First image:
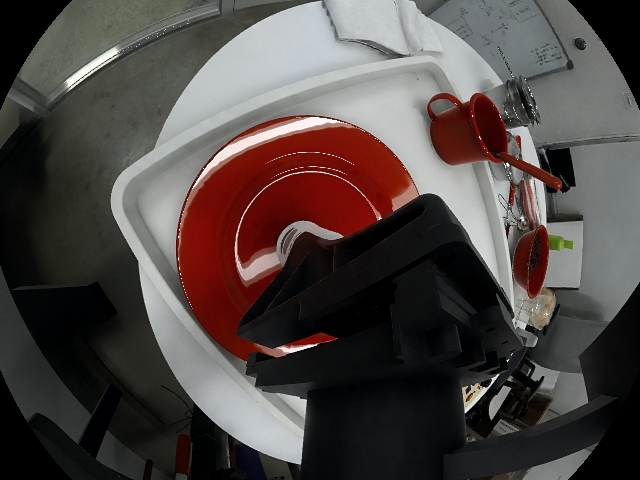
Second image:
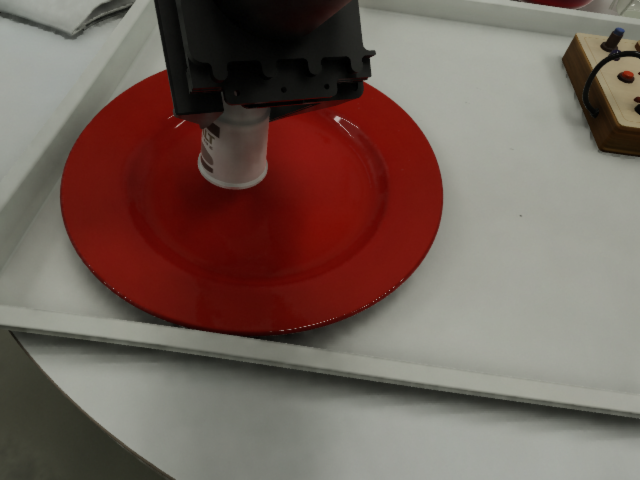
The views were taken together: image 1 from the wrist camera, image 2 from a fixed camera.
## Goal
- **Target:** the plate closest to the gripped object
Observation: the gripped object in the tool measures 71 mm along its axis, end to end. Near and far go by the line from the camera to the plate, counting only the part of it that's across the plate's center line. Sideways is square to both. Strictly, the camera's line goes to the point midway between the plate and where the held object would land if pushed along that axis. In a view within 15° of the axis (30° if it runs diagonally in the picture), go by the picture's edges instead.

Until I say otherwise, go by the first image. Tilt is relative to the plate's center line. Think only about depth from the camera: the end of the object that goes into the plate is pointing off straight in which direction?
Toward the camera

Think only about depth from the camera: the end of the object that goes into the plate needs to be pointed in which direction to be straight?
Away from the camera

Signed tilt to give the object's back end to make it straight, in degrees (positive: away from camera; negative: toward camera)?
-6.7°

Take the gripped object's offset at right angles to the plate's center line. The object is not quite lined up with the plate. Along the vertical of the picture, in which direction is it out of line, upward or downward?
Upward

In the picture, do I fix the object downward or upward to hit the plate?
Fix it downward in the picture.

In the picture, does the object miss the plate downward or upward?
It misses upward in the picture.

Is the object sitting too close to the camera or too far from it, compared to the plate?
Too close

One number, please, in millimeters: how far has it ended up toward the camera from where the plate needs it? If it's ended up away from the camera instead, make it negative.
+21 mm

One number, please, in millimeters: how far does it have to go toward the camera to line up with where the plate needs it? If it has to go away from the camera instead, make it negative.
-21 mm
